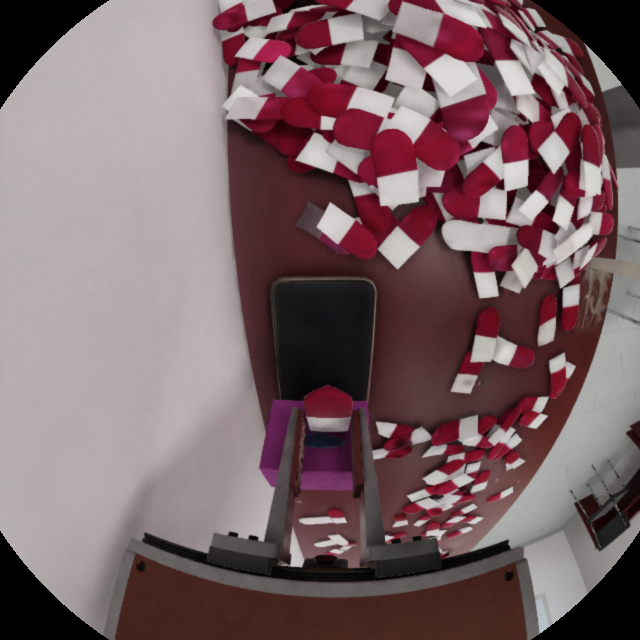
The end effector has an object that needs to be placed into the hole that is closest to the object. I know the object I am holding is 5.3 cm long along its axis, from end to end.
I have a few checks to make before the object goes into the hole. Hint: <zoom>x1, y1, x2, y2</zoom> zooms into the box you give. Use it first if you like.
<zoom>270, 330, 410, 470</zoom>
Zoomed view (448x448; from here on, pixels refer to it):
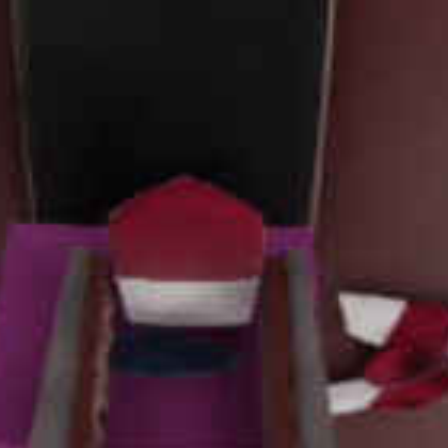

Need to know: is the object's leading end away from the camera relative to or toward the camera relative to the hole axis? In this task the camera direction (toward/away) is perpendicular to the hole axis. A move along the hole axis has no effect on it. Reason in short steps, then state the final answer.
Leading end at [188, 314], hole at [152, 350]
Gap along the axis ≈ 3.0 mm
Pushed straight in, it lands at [189, 322]
Its miss has a component of 25.6 px away from the camera
Scale that way ≈ 4.36 px/mm
Offset = 25.6 / 4.36 = 5.9 mm
Answer: away

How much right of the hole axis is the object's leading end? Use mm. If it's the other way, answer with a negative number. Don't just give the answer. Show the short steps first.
Leading end at [188, 314], hole at [152, 350]
Gap along the axis ≈ 3.0 mm
Pushed straight in, it lands at [189, 322]
Its miss has a component of 39.2 px right
Scale that way ≈ 5.14 px/mm
Offset = 39.2 / 5.14 = 7.6 mm
Answer: 7.6

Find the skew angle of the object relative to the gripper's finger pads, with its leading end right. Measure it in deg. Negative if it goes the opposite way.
0

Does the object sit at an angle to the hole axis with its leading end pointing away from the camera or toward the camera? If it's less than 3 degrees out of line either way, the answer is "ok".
away

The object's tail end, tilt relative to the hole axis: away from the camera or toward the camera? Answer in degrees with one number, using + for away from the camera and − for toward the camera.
-11
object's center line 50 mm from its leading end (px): [184, 198]
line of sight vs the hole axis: 28 degrees
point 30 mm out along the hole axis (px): [142, 267]
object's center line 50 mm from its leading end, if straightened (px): [181, 147]
